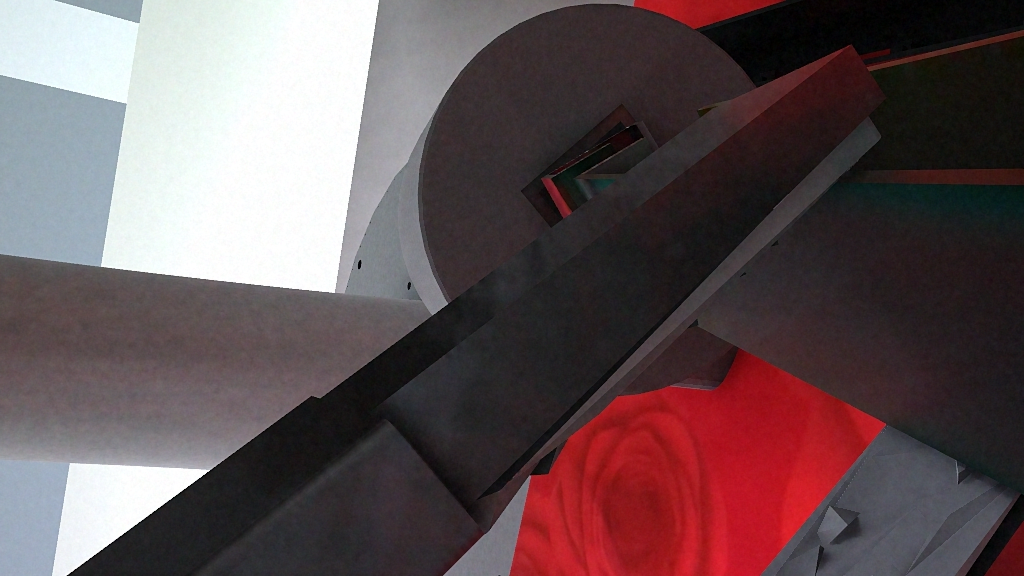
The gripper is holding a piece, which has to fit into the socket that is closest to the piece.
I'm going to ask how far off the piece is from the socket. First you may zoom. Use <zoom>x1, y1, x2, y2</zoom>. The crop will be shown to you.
<zoom>450, 70, 730, 350</zoom>
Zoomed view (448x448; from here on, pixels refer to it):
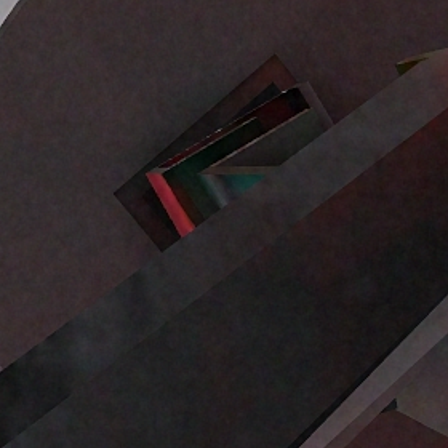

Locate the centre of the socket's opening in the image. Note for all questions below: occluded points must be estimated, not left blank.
[264, 208]

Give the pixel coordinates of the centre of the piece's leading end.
[263, 205]

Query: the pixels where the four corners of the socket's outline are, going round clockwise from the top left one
[141, 196], [273, 81], [382, 219], [255, 334]

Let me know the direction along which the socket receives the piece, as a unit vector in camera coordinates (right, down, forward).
[-0.21, 0.00, 0.98]

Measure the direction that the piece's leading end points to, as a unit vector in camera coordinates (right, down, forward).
[-0.12, -0.13, 0.98]

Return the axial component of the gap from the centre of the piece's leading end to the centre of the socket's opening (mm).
4.4 mm

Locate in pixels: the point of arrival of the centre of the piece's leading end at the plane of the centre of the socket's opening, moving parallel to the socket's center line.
[253, 208]

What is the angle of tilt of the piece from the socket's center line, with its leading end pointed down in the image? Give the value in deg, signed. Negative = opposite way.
-5.5

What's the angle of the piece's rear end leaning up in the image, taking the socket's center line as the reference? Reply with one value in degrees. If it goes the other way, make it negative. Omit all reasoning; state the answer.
-5.5

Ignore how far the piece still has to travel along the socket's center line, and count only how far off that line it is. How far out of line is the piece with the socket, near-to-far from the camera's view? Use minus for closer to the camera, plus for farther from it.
-1.6 mm

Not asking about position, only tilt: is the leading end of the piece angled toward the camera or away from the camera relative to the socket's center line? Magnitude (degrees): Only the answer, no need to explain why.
Away, 7.1 degrees

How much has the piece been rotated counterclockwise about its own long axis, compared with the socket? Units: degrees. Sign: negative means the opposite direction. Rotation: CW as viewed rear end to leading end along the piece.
-9.5

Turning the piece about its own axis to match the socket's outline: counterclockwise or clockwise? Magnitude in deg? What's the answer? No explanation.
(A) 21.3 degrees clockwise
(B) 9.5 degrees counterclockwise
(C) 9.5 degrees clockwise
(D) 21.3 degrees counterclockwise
B
